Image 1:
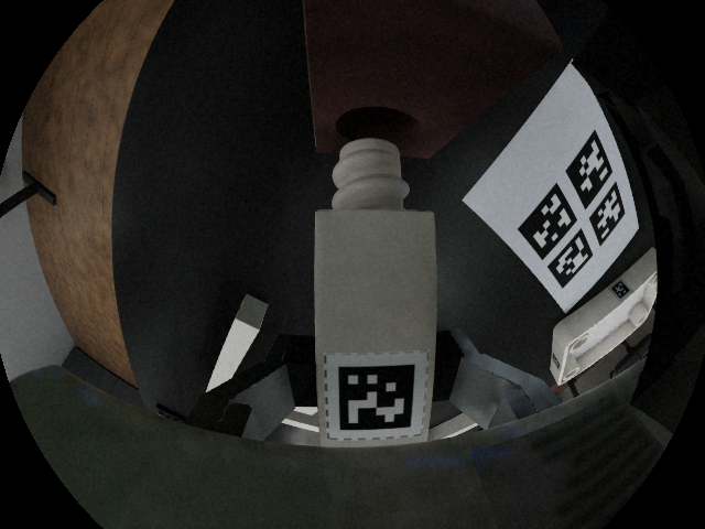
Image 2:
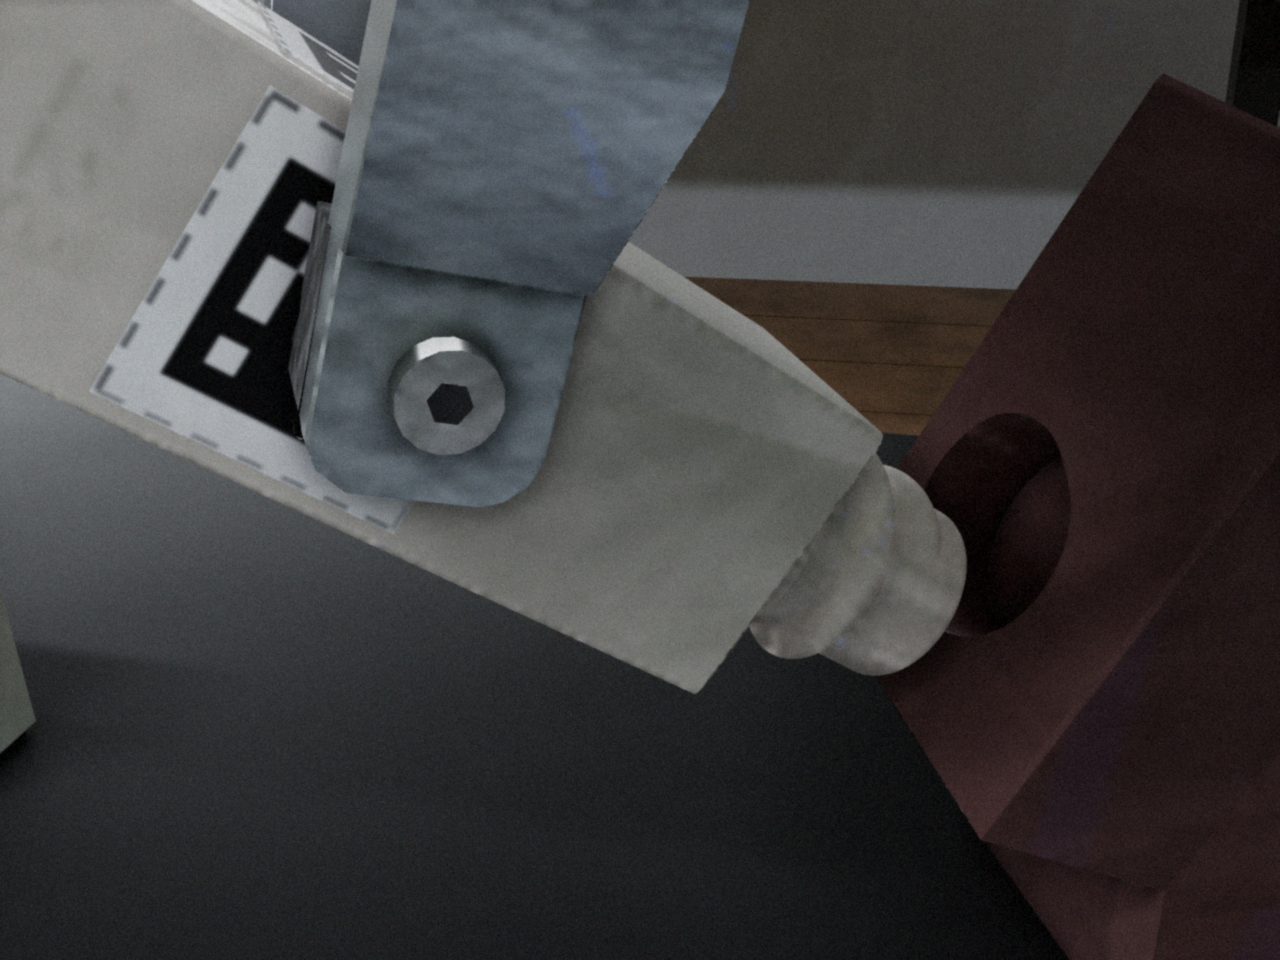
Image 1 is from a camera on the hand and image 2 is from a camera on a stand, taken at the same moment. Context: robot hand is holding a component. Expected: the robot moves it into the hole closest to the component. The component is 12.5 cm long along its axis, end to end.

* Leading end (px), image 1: (369, 152)
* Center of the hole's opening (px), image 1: (378, 127)
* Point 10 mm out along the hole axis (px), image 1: (379, 156)
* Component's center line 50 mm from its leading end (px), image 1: (372, 302)
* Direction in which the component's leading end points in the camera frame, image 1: [-0.01, -1.00, 0.07]
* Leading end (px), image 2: (899, 592)
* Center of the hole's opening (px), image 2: (988, 521)
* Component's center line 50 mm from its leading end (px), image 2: (542, 394)
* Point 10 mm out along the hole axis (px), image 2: (920, 493)
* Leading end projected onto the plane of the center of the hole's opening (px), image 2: (925, 602)
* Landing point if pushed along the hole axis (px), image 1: (369, 142)
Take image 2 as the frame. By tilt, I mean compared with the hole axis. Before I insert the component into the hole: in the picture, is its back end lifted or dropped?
Lifted
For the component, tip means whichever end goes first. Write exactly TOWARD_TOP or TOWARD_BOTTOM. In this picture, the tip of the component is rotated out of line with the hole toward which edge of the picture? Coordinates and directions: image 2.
TOWARD_BOTTOM
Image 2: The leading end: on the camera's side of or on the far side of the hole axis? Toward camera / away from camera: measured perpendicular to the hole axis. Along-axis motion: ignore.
Far side
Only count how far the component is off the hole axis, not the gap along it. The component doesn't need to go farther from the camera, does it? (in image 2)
No, it doesn't.
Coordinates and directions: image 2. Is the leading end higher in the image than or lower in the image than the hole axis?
Lower
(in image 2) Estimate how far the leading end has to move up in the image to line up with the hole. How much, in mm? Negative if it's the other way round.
+11.0
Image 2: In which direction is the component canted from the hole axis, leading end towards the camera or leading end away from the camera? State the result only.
Away
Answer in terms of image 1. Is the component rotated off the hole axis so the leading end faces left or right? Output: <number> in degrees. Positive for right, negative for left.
-0.7
